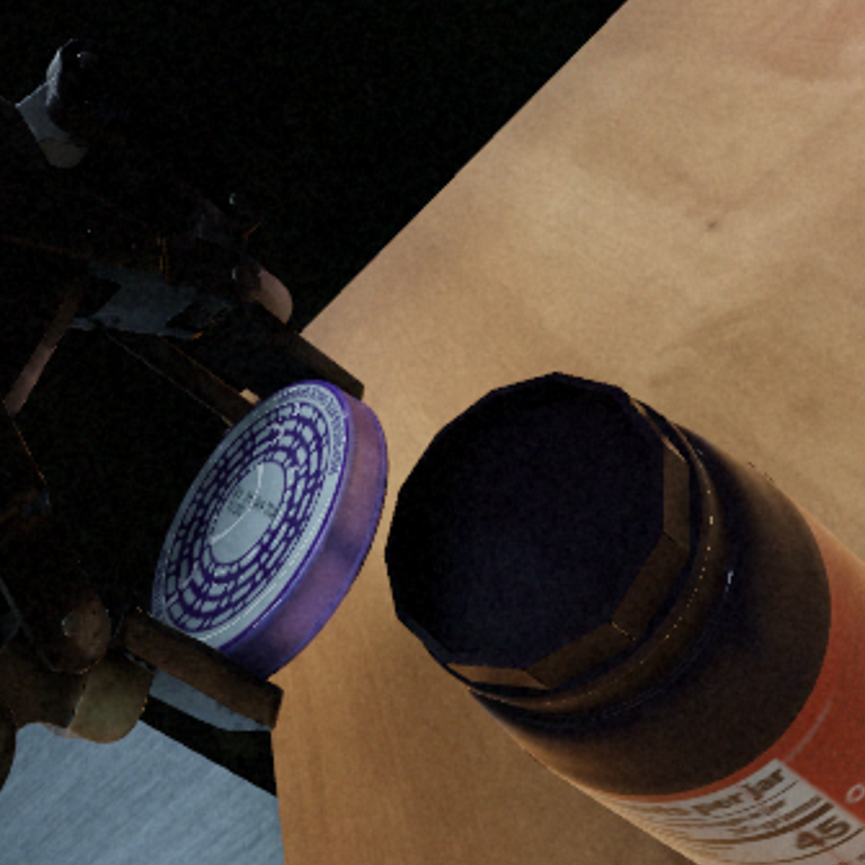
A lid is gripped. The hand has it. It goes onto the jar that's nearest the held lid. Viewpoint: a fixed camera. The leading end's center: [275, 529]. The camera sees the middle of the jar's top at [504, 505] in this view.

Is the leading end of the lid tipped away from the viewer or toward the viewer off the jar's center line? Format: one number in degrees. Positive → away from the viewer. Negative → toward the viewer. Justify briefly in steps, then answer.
Leading end at [275, 529]
10 mm back along its center line: [240, 506]
If it were straight, that would be at [240, 506]
The difference has a component of 0.4 px away from the viewer
At about 2.23 px/mm, that's 0.4 / 2.23 = 0.2 mm
Its tail end leans asin(0.2 / 10) = 1° that way, so its leading end points toward the viewer
Answer: -1
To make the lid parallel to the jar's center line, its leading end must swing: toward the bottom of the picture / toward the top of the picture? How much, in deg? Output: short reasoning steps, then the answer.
Leading end at [275, 529]
10 mm back along its center line: [240, 506]
If it were straight, that would be at [240, 506]
The difference has a component of 0.5 px toward the bottom of the picture
At about 4.78 px/mm, that's 0.5 / 4.78 = 0.1 mm
Its tail end leans asin(0.1 / 10) = 1° that way, so its leading end points toward the top of the picture
Answer: 1° down
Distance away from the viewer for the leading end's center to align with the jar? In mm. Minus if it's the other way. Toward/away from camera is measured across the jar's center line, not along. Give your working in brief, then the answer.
Leading end at [275, 529], jar at [504, 505]
Gap along the axis ≈ 18.7 mm
Pushed straight on, it lands at [337, 570]
Its miss has a component of 104.9 px away from the viewer
Scale that way ≈ 3.32 px/mm
Offset = 104.9 / 3.32 = 31.6 mm
Answer: -31.6
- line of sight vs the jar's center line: 47°
